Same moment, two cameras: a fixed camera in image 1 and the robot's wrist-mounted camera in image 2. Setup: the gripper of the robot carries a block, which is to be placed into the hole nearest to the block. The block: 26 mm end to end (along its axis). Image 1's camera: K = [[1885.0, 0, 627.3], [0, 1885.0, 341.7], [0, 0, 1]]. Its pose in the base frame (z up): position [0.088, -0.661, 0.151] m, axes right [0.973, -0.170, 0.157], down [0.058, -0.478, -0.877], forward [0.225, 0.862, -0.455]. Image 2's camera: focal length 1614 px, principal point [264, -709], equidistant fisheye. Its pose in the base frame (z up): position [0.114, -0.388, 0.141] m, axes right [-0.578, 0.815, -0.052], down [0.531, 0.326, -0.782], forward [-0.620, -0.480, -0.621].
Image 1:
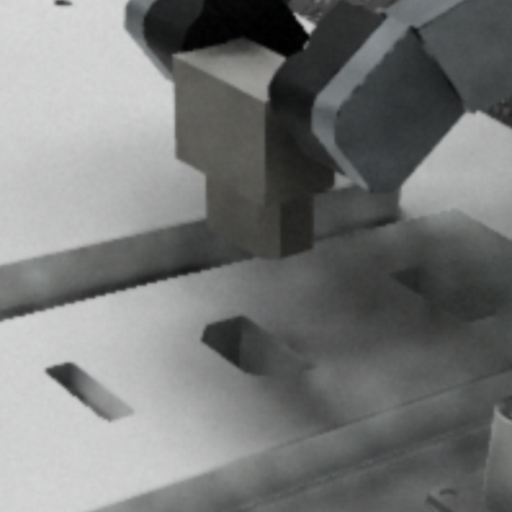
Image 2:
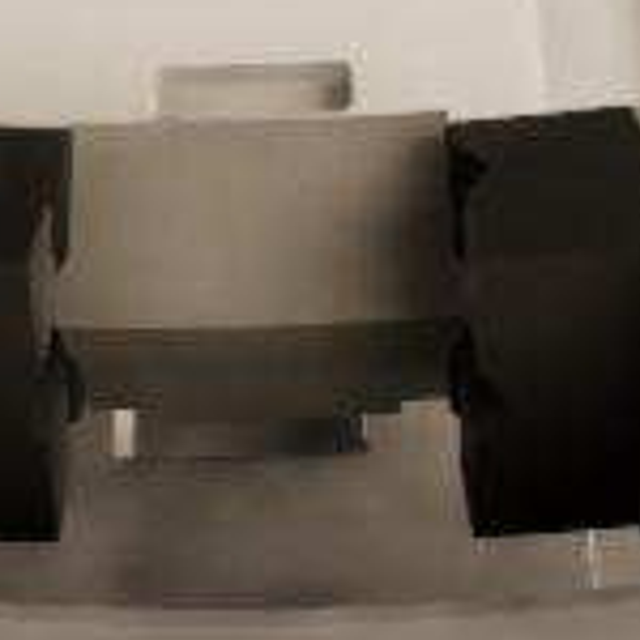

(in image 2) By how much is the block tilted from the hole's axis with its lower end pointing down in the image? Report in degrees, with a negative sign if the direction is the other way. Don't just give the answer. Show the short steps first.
Lower end at [269, 363]
20 mm back along its center line: [261, 259]
If it were straight, that would be at [250, 283]
The difference has a component of 24.3 px up in the image
At about 16.48 px/mm, that's 24.3 / 16.48 = 1.5 mm
Its rear end leans asin(1.5 / 20) = 4° that way, so its lower end points down in the image
So: 4

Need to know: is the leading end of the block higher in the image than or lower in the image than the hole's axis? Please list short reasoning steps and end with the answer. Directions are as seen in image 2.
Lower end at [269, 363], hole at [239, 396]
Gap along the axis ≈ 16.9 mm
Pushed straight in, it lands at [280, 412]
Its miss has a component of 16.8 px down in the image
Scale that way ≈ 12.19 px/mm
Offset = 16.8 / 12.19 = 1.4 mm
So: lower

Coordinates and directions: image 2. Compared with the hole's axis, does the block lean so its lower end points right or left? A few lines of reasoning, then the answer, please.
Lower end at [269, 363]
20 mm back along its center line: [261, 259]
If it were straight, that would be at [250, 283]
The difference has a component of 10.6 px right
At about 18.29 px/mm, that's 10.6 / 18.29 = 0.6 mm
Its rear end leans asin(0.6 / 20) = 2° that way, so its lower end points left
So: left

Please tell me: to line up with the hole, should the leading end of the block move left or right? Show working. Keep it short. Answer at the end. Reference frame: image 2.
Lower end at [269, 363], hole at [239, 396]
Gap along the axis ≈ 16.9 mm
Pushed straight in, it lands at [280, 412]
Its miss has a component of 41.2 px right
Scale that way ≈ 13.49 px/mm
Offset = 41.2 / 13.49 = 3.1 mm
So: left

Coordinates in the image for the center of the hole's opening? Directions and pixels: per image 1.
[252, 348]

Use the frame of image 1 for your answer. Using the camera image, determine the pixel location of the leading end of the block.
[255, 235]

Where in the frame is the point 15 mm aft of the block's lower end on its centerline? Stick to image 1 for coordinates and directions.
[254, 140]

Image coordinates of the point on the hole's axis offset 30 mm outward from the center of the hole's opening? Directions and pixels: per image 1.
[266, 161]

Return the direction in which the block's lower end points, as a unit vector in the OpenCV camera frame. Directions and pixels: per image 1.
[-0.09, 0.87, 0.49]

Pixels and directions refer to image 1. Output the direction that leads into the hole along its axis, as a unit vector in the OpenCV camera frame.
[-0.16, 0.88, 0.45]

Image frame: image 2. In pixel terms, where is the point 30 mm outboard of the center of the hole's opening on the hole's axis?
[205, 293]

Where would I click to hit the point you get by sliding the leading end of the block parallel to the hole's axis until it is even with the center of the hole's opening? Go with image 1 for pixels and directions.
[248, 337]
